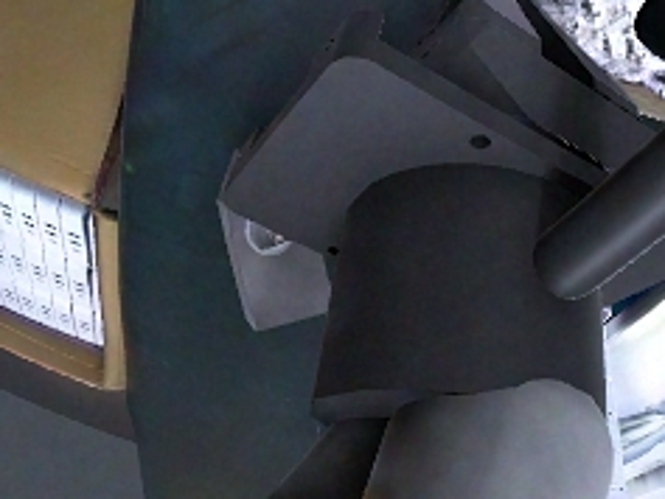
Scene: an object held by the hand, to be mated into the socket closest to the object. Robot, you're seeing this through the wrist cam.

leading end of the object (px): (276, 235)
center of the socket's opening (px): (270, 230)
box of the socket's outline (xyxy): [249, 209, 290, 251]
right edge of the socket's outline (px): (290, 230)
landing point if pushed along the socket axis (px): (270, 232)
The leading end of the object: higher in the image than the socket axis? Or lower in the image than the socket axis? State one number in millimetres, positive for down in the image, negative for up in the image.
0.8
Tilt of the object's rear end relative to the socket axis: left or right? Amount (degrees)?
Unclear from this view: somewhere between 22° left and 54° right. A closer look or another angle would help.
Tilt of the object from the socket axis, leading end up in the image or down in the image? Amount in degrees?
Unclear from this view: probably between 14° up and 62° down. A closer look or another angle would help.
